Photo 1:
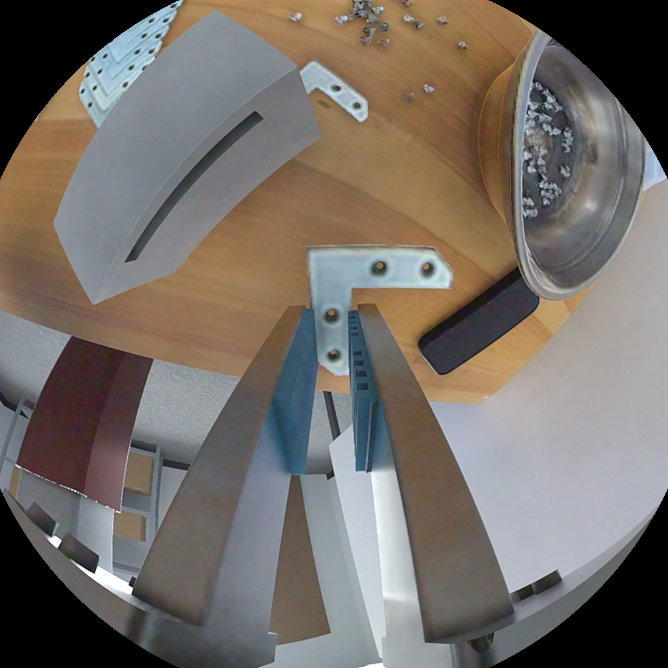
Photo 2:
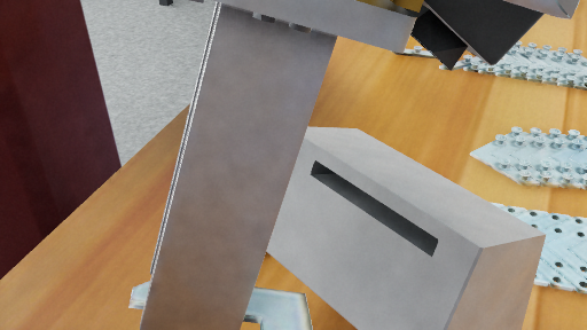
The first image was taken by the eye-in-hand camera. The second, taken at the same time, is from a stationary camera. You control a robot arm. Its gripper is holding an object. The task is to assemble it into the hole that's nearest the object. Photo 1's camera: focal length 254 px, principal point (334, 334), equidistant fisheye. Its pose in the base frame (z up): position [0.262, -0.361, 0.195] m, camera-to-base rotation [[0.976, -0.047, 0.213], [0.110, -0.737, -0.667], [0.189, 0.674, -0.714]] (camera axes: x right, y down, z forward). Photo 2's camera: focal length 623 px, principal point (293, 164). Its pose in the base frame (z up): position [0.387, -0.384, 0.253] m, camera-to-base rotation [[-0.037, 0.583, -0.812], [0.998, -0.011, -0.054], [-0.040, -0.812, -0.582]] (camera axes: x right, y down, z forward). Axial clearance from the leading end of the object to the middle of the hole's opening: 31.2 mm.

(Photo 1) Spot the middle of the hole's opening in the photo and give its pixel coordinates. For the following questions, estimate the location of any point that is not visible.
(179, 191)
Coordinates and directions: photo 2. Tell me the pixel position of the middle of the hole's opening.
(368, 204)
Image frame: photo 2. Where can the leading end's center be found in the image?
(305, 295)
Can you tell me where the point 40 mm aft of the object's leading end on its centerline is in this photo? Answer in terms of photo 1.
(397, 331)
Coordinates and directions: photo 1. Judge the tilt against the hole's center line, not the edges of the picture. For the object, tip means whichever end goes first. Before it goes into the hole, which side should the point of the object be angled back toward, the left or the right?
It should be angled back toward the right.
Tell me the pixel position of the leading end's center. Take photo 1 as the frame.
(306, 246)
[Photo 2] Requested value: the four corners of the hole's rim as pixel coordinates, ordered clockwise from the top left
(314, 159), (439, 240), (432, 257), (310, 174)
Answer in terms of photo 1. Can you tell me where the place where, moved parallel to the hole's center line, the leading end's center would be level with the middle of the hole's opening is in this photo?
(245, 170)
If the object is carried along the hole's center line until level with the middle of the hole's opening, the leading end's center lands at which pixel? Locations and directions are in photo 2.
(376, 279)
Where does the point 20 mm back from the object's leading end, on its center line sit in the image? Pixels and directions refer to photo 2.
(256, 322)
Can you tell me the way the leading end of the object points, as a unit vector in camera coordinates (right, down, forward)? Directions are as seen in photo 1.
[-0.73, -0.61, -0.30]
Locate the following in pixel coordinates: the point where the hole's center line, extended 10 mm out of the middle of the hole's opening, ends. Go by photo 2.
(347, 206)
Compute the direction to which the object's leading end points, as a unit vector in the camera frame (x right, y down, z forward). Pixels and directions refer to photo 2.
[0.61, -0.17, 0.77]
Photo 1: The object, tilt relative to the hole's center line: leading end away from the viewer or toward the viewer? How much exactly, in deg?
toward, 2°
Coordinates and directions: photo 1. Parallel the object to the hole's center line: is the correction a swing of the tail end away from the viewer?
no
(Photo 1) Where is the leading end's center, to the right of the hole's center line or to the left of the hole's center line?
right
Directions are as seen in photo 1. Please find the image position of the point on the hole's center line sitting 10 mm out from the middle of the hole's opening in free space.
(199, 218)
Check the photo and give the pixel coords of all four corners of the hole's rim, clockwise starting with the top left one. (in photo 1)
(255, 109), (263, 118), (136, 260), (123, 263)
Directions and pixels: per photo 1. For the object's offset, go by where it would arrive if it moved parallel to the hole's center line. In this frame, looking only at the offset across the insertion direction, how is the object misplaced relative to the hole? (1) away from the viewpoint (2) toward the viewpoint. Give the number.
1
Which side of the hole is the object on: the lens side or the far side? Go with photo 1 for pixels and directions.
the far side
